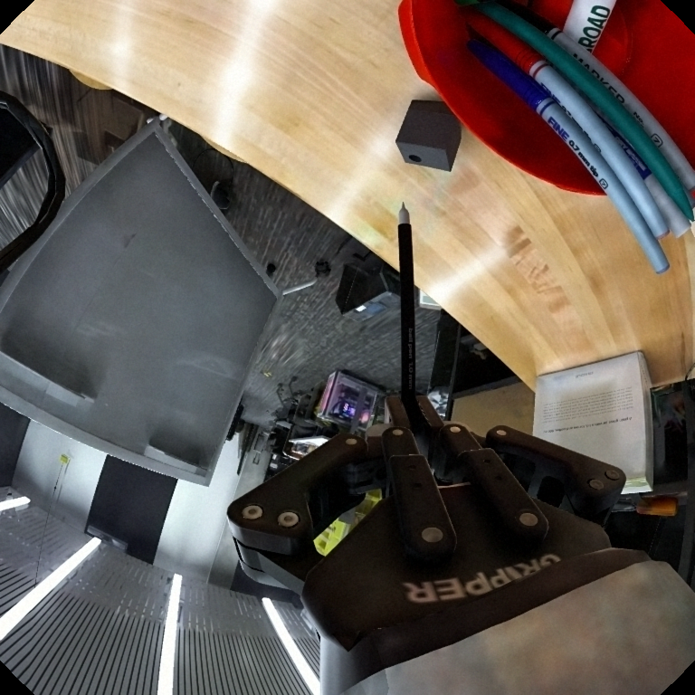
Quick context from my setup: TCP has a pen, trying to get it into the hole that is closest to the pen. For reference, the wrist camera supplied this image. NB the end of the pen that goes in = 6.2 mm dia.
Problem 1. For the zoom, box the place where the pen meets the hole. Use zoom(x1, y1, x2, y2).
zoom(350, 140, 480, 270)
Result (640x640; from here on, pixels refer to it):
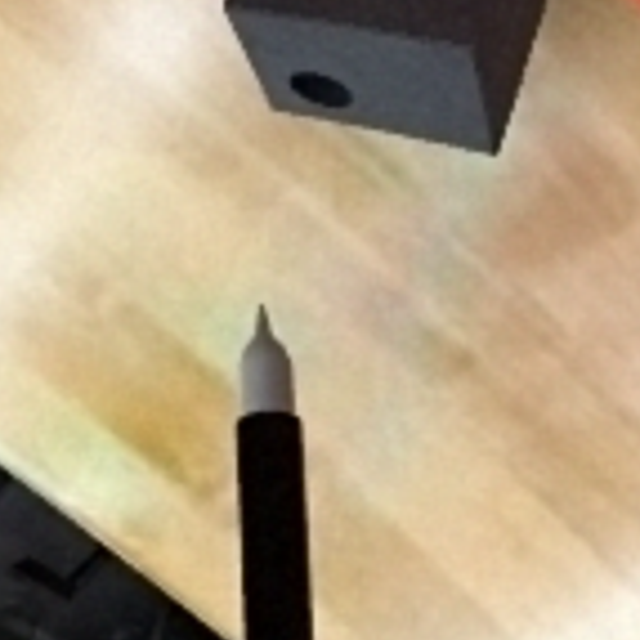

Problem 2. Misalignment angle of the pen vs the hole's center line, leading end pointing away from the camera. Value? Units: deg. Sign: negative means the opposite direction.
11

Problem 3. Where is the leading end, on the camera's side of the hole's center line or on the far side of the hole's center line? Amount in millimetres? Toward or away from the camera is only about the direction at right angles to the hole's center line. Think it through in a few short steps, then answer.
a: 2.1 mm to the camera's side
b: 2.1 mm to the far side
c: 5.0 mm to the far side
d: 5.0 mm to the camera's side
Leading end at [261, 305], hole at [320, 90]
Gap along the axis ≈ 31.7 mm
Pushed straight in, it lands at [343, 78]
Its miss has a component of 18.8 px towards the camera
Scale that way ≈ 3.73 px/mm
Offset = 18.8 / 3.73 = 5.0 mm
=> d

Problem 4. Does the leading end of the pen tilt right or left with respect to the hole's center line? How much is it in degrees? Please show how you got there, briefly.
Leading end at [261, 305]
30 mm back along its center line: [275, 551]
If it were straight, that would be at [175, 545]
The difference has a component of 94.5 px right
At about 9.28 px/mm, that's 94.5 / 9.28 = 10.2 mm
Its back end leans asin(10.2 / 30) = 20° that way, so its leading end points left
=> 20 degrees left

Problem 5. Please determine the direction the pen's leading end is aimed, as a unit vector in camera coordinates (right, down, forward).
[0.00, -1.00, 0.05]
